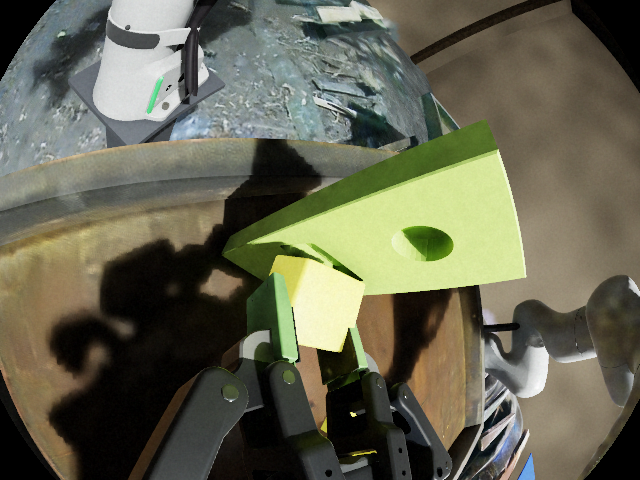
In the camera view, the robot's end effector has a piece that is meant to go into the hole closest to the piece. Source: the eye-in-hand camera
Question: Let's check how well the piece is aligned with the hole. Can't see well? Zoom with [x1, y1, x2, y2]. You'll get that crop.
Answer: [210, 170, 410, 370]
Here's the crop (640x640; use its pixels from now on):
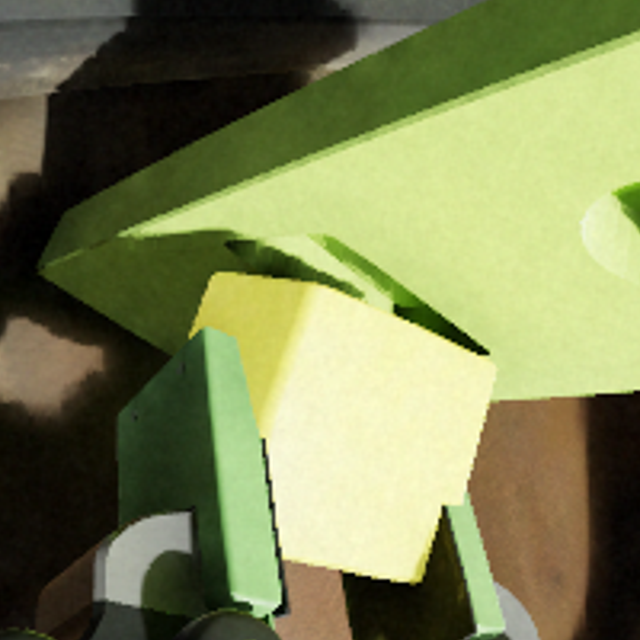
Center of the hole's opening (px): (358, 301)
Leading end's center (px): (359, 317)
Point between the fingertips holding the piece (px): (292, 414)
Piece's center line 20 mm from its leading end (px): (320, 455)
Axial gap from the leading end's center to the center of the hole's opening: 5.2 mm
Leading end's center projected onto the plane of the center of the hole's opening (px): (369, 285)

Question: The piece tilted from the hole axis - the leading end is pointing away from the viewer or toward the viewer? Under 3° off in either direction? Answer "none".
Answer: Toward

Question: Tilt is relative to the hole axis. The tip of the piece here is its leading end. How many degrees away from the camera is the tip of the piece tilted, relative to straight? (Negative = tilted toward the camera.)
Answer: -12°

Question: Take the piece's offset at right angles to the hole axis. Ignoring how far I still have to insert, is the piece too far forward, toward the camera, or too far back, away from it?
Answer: It's too far forward.

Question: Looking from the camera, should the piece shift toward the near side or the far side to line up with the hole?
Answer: Far side

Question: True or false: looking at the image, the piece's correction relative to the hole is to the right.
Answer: False

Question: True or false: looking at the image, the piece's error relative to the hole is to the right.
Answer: True
